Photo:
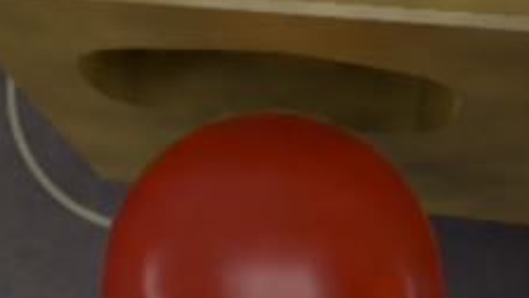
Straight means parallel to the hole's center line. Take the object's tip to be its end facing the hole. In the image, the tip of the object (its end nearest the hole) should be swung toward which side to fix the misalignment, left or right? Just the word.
right
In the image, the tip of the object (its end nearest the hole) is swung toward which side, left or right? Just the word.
left
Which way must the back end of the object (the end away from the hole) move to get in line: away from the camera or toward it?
Toward it
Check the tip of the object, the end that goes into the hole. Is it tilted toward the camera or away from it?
Toward the camera
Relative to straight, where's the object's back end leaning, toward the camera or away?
It's leaning away from the camera.
